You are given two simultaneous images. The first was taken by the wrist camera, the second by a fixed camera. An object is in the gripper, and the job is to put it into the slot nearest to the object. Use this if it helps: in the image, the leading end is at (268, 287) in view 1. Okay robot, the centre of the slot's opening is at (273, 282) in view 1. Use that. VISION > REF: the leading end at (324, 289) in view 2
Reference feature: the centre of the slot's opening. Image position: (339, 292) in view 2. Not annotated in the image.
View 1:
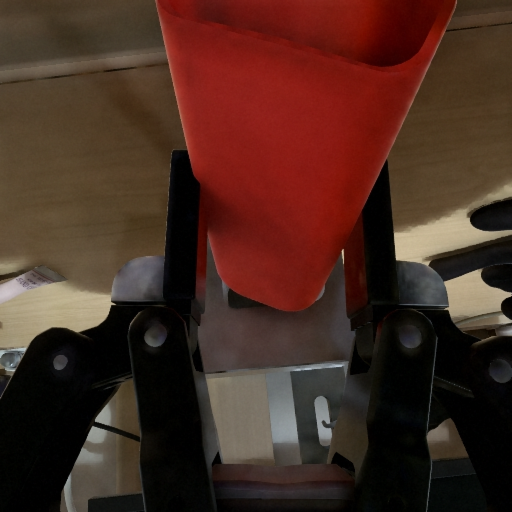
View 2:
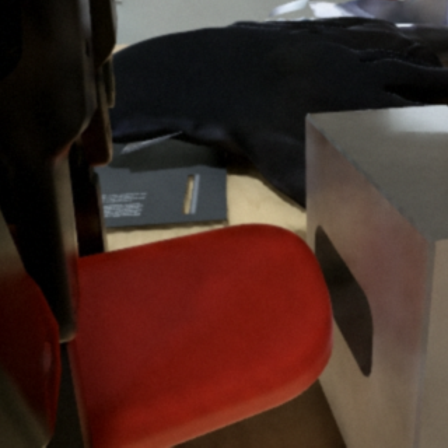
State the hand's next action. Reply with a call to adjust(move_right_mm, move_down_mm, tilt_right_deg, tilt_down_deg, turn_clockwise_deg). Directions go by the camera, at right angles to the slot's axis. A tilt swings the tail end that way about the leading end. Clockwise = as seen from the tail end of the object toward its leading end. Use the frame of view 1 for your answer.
adjust(2.2, -3.2, -1, 9, -27)

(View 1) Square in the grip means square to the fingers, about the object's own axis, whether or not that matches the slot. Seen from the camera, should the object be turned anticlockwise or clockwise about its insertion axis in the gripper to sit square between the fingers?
Anticlockwise

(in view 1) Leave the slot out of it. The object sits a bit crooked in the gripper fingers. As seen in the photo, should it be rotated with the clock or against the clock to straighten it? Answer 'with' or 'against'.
against
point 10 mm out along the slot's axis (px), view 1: (274, 275)
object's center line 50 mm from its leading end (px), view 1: (275, 213)
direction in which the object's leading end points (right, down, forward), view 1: [-0.01, 0.47, 0.88]
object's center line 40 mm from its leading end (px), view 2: (123, 347)
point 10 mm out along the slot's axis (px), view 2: (293, 299)
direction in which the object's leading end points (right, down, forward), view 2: [0.95, -0.23, 0.22]
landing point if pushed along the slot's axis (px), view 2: (343, 286)
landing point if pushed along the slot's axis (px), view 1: (268, 290)

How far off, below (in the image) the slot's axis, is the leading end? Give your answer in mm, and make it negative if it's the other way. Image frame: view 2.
-1.1

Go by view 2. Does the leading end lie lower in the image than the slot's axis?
no

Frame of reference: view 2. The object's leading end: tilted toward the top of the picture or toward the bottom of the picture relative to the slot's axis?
up

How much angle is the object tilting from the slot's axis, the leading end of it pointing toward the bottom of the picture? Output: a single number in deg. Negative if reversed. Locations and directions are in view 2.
-7
